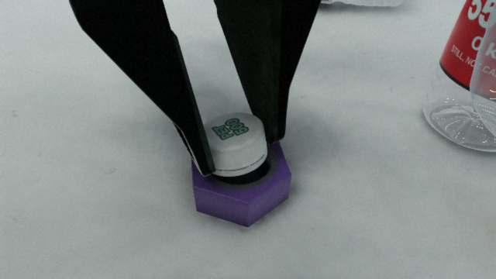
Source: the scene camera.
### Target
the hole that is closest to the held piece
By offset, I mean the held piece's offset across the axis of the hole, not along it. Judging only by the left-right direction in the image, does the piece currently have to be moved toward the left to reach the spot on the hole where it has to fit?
No

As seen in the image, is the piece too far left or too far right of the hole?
Too far left

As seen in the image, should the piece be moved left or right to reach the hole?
Right

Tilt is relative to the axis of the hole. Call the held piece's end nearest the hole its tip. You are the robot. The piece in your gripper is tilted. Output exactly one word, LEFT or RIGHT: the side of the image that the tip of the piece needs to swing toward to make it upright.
LEFT

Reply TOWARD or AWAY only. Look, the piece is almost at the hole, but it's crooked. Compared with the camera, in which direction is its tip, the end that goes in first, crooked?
TOWARD

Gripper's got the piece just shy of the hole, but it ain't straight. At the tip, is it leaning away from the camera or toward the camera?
Toward
